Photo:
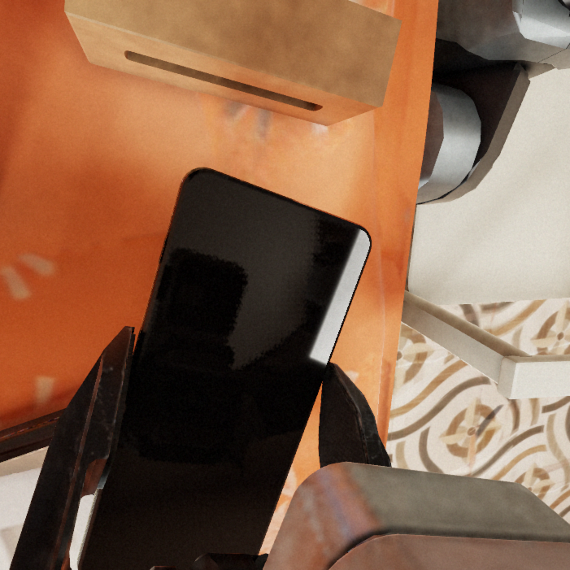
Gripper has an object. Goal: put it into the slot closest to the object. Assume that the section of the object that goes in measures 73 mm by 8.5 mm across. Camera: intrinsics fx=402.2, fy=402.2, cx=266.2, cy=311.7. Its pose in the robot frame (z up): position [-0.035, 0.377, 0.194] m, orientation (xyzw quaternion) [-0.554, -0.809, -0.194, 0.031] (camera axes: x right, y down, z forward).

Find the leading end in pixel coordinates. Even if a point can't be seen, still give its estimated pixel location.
(288, 198)

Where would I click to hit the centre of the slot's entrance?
(229, 83)

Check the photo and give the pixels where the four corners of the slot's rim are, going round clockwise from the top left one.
(123, 49), (325, 106), (314, 111), (125, 59)

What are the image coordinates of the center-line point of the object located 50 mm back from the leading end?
(245, 330)

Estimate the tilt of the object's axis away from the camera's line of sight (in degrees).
84.4°

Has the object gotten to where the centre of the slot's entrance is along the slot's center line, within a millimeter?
No

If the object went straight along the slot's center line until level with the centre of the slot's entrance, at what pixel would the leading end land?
(311, 79)

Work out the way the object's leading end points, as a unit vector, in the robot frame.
[-1.00, -0.08, -0.01]

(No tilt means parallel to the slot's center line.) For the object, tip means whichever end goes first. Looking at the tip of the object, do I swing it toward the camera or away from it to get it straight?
Toward

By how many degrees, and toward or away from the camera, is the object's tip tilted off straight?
2.5 degrees, away from the camera.

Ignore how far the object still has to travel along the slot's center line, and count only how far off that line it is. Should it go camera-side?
No.

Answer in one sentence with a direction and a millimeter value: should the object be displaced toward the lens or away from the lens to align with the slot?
It should be displaced 25 mm away from the lens.

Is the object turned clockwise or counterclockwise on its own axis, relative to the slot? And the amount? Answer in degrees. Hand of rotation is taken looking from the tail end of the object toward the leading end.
Clockwise, 0.7°

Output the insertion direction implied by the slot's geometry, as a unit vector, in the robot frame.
[-0.98, -0.22, 0.00]

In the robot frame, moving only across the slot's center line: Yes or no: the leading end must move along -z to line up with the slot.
Yes

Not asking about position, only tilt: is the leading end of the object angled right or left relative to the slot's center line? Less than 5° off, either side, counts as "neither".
Right

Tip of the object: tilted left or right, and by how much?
Right by 7.9°
